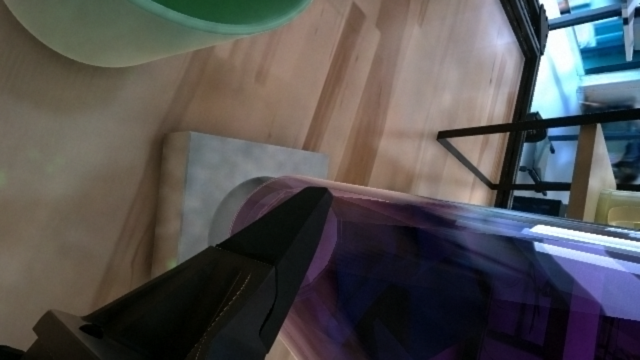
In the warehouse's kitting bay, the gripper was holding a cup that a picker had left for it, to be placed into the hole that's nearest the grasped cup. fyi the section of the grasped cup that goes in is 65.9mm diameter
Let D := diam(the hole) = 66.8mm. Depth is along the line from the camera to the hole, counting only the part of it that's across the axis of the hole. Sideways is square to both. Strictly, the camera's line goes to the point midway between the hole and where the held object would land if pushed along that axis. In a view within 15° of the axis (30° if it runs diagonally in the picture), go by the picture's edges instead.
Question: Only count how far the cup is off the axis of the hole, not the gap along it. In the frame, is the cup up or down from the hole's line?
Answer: It's up from the line in the frame.
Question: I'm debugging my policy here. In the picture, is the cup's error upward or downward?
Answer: Upward
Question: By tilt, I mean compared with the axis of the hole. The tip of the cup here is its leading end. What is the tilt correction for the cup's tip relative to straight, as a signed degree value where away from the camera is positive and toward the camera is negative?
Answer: -1.7°
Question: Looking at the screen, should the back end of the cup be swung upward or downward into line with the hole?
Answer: upward
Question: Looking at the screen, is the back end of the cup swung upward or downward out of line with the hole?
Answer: downward
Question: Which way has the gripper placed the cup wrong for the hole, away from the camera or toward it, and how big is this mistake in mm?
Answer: Toward the camera, 7.6 mm.
